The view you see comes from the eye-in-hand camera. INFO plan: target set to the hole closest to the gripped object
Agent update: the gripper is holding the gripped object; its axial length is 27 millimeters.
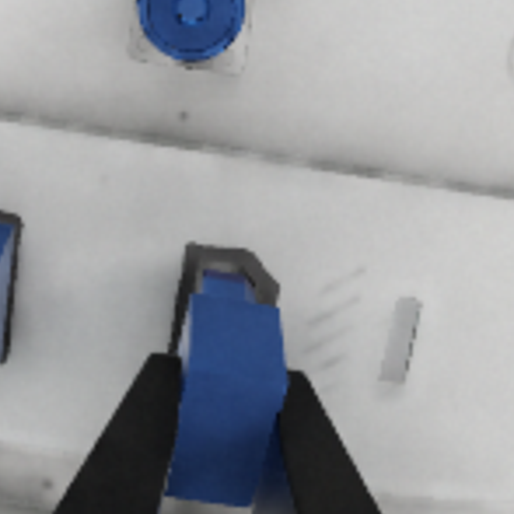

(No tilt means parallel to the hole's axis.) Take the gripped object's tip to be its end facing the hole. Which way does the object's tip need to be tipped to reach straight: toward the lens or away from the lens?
Away from the lens, by 16.5°.

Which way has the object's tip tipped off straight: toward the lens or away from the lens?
Toward the lens, by 16.5°.

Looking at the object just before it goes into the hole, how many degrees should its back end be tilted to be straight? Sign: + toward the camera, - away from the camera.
+16.5°

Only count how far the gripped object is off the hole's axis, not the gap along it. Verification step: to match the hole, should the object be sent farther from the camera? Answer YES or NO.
YES

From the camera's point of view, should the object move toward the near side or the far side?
Toward the far side.

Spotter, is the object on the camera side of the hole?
Yes

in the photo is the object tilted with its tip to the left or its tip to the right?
right
